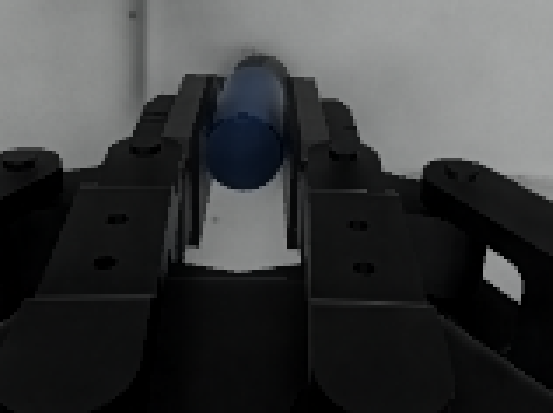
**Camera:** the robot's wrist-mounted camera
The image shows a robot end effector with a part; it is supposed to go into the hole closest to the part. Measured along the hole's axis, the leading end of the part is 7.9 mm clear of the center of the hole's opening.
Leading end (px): (253, 94)
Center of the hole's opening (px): (260, 84)
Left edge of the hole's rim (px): (229, 84)
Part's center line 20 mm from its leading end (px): (250, 114)
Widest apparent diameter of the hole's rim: 61 px
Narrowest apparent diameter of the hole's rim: 60 px
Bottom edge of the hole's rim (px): (260, 114)
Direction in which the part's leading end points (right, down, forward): [-0.01, -0.26, 0.97]
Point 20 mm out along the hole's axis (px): (259, 97)
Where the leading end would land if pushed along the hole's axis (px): (253, 89)
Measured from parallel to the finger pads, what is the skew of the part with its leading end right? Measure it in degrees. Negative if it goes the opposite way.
1
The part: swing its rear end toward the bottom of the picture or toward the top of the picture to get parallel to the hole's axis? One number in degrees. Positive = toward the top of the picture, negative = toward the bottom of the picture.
3
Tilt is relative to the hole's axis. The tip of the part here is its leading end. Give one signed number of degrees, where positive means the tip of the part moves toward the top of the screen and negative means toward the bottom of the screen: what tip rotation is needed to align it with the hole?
-3
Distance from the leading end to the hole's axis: 2.3 mm
